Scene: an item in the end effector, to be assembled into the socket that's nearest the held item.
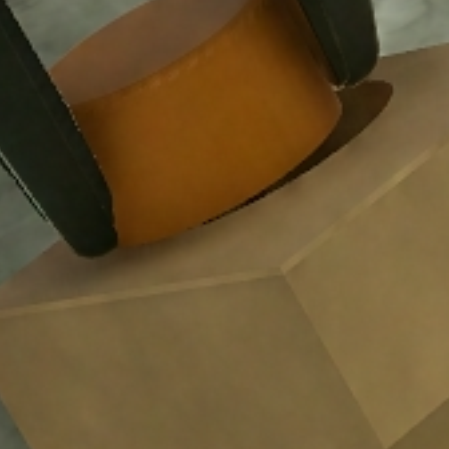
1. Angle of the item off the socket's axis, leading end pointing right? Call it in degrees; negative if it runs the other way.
-1
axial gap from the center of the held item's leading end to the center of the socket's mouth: 0.002 m
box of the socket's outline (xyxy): [140, 81, 392, 236]
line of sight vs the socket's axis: 77°
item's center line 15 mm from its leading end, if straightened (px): (143, 42)
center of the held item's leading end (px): (217, 168)
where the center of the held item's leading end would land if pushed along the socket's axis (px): (225, 182)
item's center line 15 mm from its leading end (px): (147, 43)

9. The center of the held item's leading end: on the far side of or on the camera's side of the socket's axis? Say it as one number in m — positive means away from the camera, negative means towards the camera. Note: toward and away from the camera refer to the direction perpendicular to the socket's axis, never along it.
0.000
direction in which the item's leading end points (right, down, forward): [0.46, 0.83, 0.32]
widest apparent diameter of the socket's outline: 290 px
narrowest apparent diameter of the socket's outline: 64 px

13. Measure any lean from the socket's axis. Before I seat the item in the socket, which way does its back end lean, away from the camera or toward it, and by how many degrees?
Toward the camera, by 4 degrees.
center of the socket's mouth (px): (266, 158)
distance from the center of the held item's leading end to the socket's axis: 0.005 m
